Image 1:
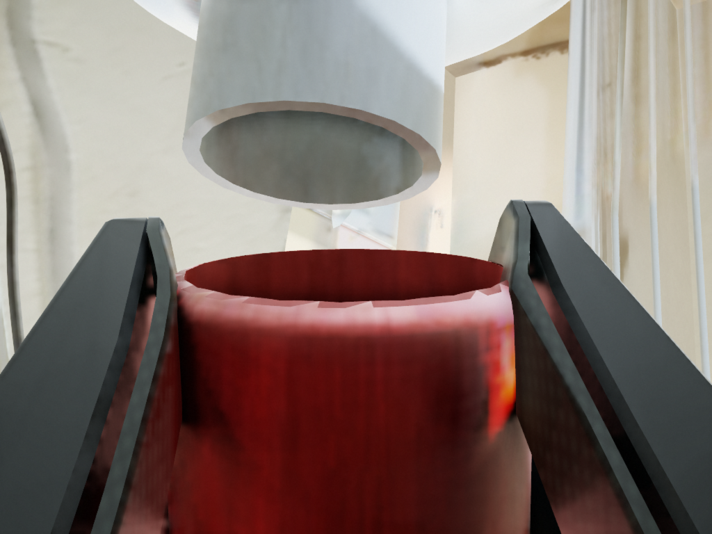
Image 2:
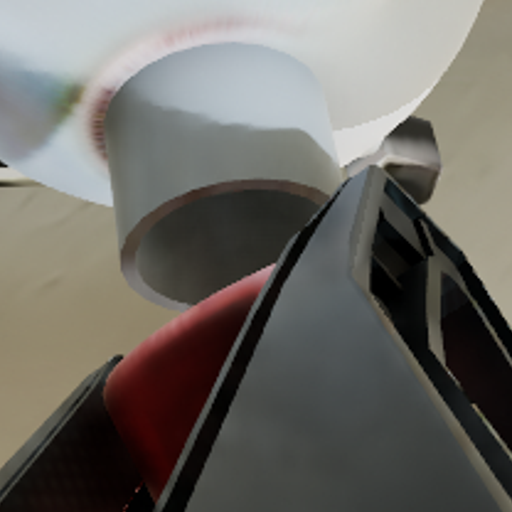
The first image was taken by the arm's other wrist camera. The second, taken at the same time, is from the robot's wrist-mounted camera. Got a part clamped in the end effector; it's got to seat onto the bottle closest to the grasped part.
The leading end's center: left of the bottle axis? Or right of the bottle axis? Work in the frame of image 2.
left

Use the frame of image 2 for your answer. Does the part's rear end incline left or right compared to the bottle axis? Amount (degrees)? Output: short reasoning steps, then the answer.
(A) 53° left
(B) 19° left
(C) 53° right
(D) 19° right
Leading end at [240, 314]
10 mm back along its center line: [295, 414]
If it were straight, that would be at [257, 415]
The difference has a component of 38.0 px right
At about 11.86 px/mm, that's 38.0 / 11.86 = 3.2 mm
Its rear end leans asin(3.2 / 10) = 19° that way, so its leading end points left
=> D

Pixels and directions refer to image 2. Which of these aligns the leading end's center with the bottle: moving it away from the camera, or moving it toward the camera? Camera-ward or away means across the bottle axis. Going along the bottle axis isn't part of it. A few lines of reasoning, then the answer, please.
Image 2: leading end at [240, 314], bottle at [237, 252]
Image 1: leading end at [347, 269], bottle at [311, 163]
Let g be the gap along the axis, d the offset away from image 2's camera, and s the offset to the right in image 2
s ≈ -0.6 mm
In image 2 it looks 5.3 mm out along the axis: 0.83 g + 0.56 d = 5.3
In image 1 it looks 3.4 mm across the axis (right is positive): -0.54 d + 0.84 s = 3.4
Solving: g = 11.3 mm, d = -7.2 mm
=> away

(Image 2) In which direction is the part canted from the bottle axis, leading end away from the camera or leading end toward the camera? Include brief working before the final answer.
If it were straight, the part would be seen about 59° from end-on
It's seen about 78° from end-on
Its rear end leans 78 - 59 = 19° away from the camera, so its leading end points toward the camera
=> toward
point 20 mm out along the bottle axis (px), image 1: [292, 392]
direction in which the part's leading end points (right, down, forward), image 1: [-0.01, -0.99, -0.16]
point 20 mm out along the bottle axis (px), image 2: [269, 438]
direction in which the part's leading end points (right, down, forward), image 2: [-0.47, -0.87, 0.17]
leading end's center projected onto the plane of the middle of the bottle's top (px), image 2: [223, 209]
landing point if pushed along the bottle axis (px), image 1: [356, 135]
